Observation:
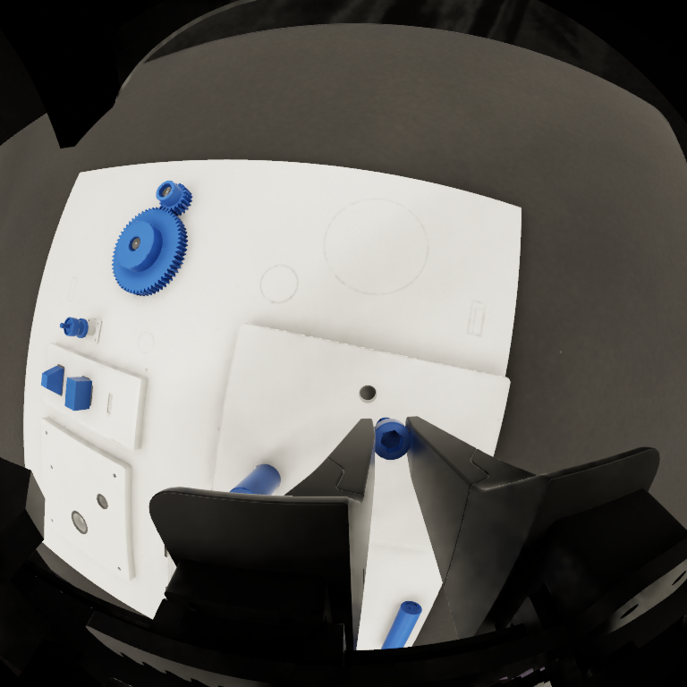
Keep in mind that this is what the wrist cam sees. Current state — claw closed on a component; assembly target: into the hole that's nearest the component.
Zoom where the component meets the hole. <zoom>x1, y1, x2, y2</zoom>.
<zoom>340, 350, 440, 450</zoom>
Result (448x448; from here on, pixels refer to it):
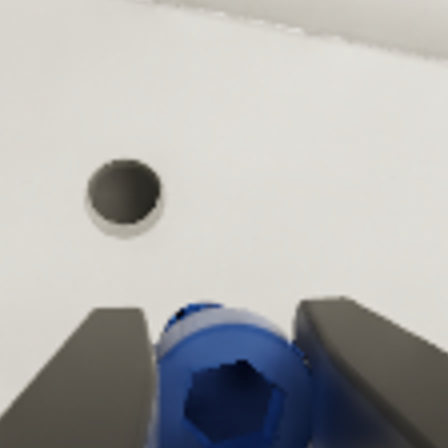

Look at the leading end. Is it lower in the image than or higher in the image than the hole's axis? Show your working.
Leading end at (203, 344), hole at (124, 198)
Gap along the axis ≈ 33.2 mm
Pushed straight in, it lands at (185, 290)
Its miss has a component of 91.8 px down in the image
Scale that way ≈ 8.7 px/mm
Offset = 91.8 / 8.7 = 10.6 mm
Answer: lower

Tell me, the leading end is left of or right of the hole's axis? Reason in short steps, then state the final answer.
Leading end at (203, 344), hole at (124, 198)
Gap along the axis ≈ 33.2 mm
Pushed straight in, it lands at (185, 290)
Its miss has a component of 61.2 px right
Scale that way ≈ 8.79 px/mm
Offset = 61.2 / 8.79 = 7.0 mm
Answer: right

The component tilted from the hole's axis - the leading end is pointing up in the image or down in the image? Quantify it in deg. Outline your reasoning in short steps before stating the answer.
Leading end at (203, 344)
20 mm back along its center line: (221, 386)
If it were straight, that would be at (218, 392)
The difference has a component of 6.1 px up in the image
At about 12.46 px/mm, that's 6.1 / 12.46 = 0.5 mm
Its tail end leans asin(0.5 / 20) = 1° that way, so its leading end points down in the image
Answer: down, 1 degree

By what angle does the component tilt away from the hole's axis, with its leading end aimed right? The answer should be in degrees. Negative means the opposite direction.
-1
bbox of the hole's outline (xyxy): [84, 159, 164, 237]
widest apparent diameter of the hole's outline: 80 px
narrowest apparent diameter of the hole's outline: 77 px
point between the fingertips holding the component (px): (201, 367)
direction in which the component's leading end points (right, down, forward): [0.06, 0.09, 0.99]
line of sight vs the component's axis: 10 degrees
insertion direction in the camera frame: [0.07, 0.07, 1.00]
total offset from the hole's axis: 12.6 mm
